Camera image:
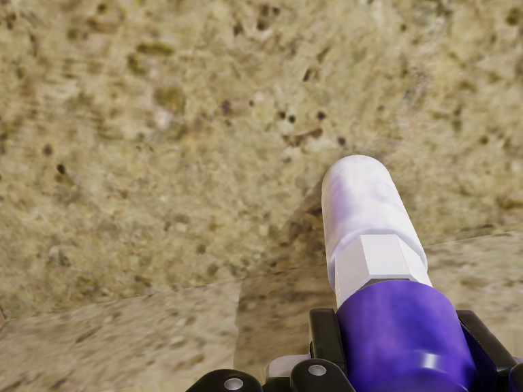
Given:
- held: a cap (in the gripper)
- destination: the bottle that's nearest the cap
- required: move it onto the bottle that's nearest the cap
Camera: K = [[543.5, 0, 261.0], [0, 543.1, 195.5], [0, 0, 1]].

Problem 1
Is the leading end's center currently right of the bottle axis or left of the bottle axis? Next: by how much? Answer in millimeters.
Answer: right, 0.5 mm
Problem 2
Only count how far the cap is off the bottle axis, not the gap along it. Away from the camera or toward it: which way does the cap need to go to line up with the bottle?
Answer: away
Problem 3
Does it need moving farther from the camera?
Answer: Yes.
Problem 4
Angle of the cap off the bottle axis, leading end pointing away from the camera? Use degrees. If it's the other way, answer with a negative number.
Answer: -10.3
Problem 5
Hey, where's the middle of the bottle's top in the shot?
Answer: (388, 315)
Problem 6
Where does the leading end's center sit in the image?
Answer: (392, 323)
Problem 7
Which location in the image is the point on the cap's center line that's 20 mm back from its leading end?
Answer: (405, 379)
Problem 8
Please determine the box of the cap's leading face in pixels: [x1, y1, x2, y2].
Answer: [331, 277, 455, 365]
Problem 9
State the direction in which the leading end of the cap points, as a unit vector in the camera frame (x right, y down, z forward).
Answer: [0.03, -0.53, 0.85]
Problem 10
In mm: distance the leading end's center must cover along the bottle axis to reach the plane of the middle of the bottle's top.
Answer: 7.1 mm
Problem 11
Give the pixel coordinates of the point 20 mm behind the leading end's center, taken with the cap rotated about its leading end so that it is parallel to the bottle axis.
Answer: (404, 369)
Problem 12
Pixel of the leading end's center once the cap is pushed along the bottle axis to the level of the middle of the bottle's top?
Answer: (388, 310)
